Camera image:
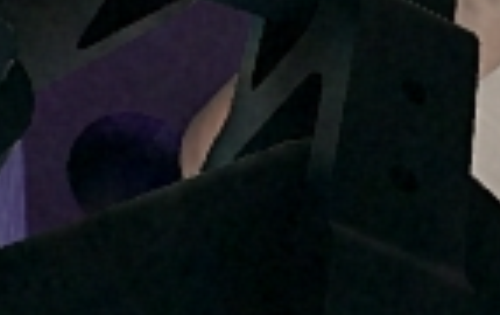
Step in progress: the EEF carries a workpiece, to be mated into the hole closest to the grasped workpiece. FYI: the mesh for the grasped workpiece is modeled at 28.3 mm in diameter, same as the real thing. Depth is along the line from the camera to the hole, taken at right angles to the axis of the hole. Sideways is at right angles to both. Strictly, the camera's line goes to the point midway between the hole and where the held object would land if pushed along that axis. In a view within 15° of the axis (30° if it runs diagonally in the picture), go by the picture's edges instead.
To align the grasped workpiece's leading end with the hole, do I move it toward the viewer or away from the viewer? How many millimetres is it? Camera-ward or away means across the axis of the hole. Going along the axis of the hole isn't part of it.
toward, 12.3 mm
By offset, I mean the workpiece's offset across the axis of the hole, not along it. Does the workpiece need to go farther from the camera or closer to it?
Closer to the camera, by 12.3 mm.
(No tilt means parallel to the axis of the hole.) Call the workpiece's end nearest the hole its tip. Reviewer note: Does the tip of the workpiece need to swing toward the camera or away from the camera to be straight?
The tip needs to swing 9° toward the camera.
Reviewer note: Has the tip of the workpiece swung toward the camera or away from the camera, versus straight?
The tip has swung 9° away from the camera.
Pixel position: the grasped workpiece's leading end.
[243, 164]
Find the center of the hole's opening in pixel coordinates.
[139, 176]
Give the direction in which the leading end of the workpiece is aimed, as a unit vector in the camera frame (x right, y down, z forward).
[-0.43, 0.39, 0.81]
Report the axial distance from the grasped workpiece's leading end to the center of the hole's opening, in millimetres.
7.9 mm
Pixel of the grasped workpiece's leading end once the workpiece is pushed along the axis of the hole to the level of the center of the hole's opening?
[229, 182]
